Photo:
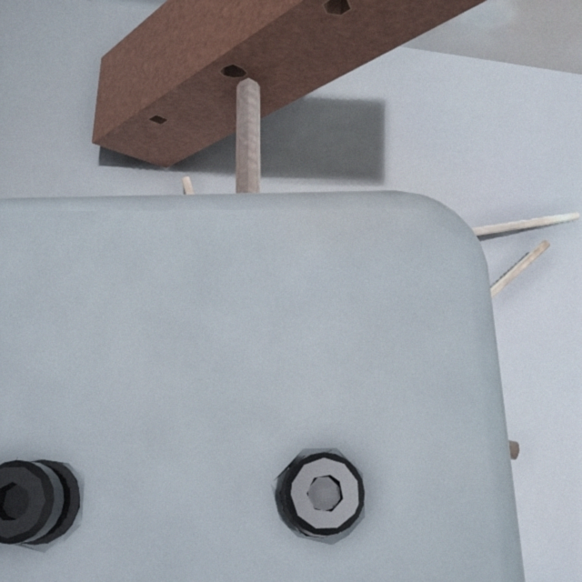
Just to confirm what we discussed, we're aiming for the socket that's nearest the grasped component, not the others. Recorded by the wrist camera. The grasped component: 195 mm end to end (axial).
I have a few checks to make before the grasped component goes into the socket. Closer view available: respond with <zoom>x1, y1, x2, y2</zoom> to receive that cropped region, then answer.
<zoom>190, 30, 350, 190</zoom>
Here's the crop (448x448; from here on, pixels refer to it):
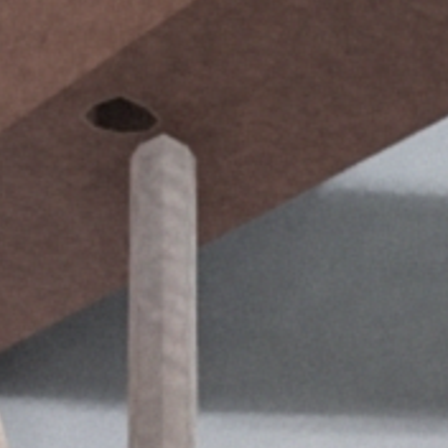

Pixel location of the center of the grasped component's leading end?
(163, 157)

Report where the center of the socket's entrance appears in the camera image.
(121, 118)

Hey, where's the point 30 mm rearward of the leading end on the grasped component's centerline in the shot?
(163, 392)

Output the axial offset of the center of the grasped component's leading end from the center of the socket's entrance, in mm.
3.6 mm

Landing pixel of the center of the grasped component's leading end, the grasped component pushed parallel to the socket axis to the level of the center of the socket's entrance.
(164, 127)

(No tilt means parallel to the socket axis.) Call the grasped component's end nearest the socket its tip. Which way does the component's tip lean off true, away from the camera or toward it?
Away

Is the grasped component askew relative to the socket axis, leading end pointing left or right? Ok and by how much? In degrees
left, 2.8 degrees

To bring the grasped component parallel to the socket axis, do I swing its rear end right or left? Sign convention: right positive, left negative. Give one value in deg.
-2.8
